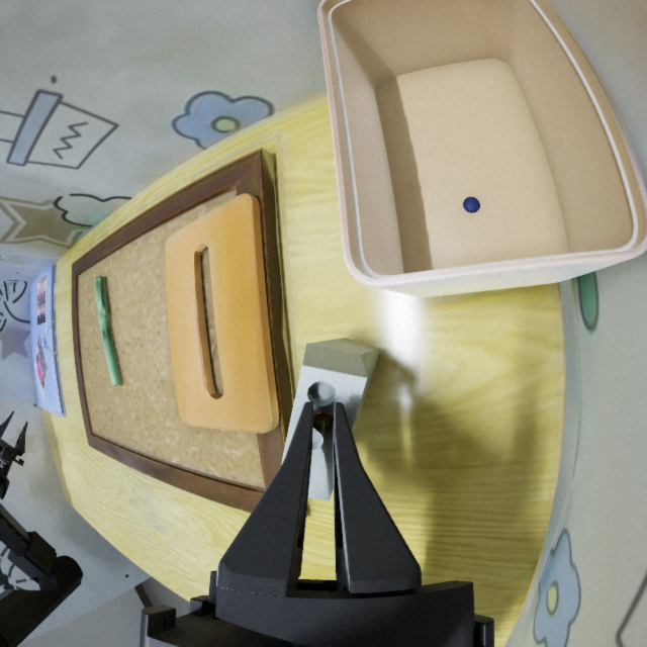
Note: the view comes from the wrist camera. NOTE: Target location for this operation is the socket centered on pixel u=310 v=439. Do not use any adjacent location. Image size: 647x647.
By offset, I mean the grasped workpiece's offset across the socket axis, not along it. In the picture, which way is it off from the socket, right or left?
right
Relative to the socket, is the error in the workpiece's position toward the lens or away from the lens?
Toward the lens
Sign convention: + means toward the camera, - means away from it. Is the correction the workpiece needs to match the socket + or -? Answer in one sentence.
The correction is -.
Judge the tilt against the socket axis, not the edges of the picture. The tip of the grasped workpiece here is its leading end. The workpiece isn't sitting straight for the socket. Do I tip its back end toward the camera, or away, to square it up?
Toward
